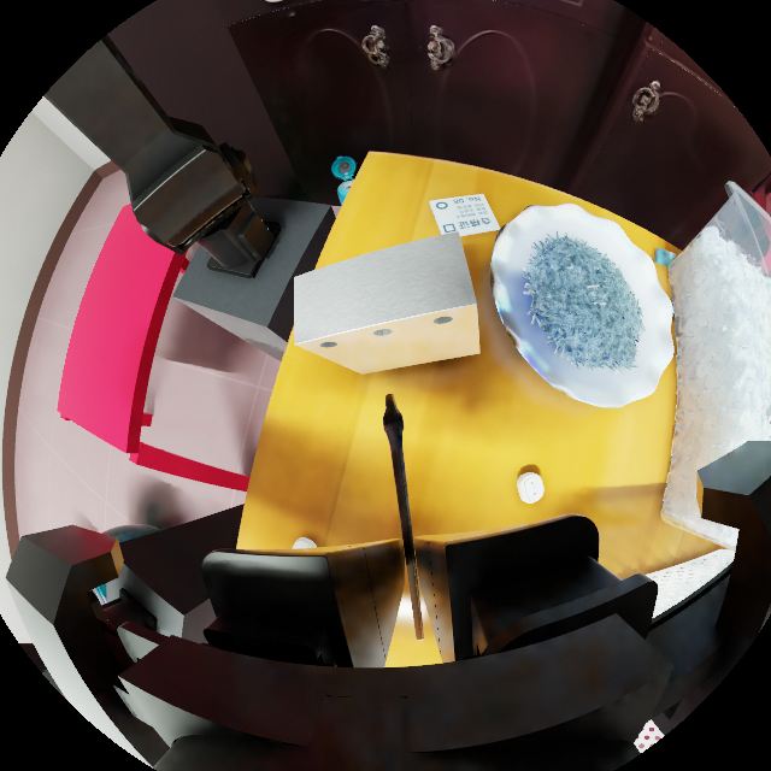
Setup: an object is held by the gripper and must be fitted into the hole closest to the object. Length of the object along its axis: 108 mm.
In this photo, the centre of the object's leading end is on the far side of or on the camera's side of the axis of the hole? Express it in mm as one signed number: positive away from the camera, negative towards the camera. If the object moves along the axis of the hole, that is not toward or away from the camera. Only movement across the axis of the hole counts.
-2.1
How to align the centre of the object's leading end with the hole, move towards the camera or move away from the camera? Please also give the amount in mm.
away, 2.1 mm
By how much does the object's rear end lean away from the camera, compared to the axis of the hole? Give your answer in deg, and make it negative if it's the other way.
-18
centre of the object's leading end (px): [389, 395]
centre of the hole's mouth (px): [382, 332]
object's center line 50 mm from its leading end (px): [403, 505]
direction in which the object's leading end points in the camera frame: [-0.11, -0.88, 0.47]
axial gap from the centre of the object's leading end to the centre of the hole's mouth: 31.4 mm
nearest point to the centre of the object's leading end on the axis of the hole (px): [390, 396]
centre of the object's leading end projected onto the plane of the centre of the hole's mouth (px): [382, 331]
